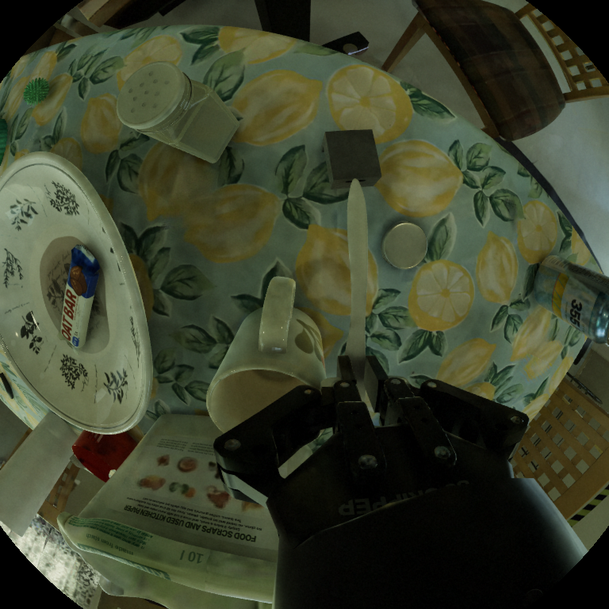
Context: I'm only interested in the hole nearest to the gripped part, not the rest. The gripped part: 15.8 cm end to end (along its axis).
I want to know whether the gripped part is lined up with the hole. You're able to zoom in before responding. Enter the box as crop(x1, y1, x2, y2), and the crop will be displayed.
crop(310, 150, 410, 250)
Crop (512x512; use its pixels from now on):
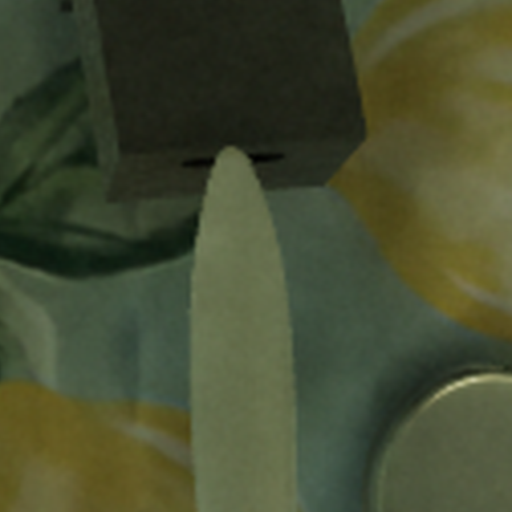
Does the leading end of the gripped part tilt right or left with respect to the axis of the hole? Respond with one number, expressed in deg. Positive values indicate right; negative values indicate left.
5.6
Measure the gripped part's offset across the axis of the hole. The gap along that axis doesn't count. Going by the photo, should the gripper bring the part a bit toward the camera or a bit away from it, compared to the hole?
A bit away from the camera, 9.9 mm.
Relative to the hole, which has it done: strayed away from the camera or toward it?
toward
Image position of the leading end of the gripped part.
(230, 147)
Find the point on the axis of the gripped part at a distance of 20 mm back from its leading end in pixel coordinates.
(239, 308)
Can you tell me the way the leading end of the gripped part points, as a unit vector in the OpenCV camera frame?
[-0.04, -0.98, -0.19]
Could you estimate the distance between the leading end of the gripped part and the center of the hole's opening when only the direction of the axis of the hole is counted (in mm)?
1.1
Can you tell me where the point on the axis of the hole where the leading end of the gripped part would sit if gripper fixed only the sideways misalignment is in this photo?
(233, 168)
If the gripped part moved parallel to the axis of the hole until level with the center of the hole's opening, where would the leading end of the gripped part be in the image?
(229, 138)
